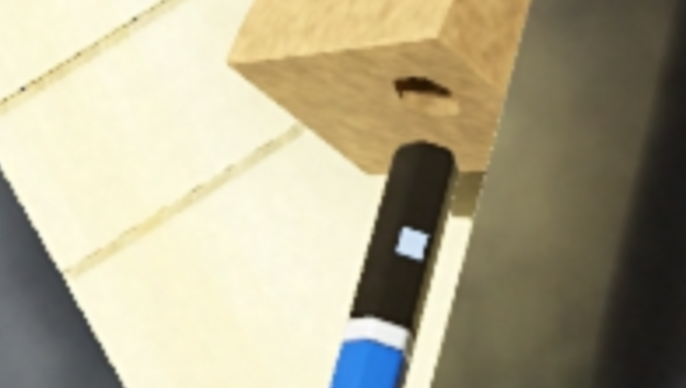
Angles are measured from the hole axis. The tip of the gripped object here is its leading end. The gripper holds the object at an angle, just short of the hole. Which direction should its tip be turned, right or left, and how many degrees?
Right, 7 degrees
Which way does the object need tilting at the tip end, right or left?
Right
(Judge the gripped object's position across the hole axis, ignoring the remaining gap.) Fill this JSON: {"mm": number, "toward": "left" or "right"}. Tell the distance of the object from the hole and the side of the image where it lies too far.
{"mm": 2.8, "toward": "right"}
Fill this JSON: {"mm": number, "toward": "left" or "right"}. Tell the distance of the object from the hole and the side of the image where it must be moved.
{"mm": 2.8, "toward": "left"}
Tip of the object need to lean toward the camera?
Yes
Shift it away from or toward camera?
Away
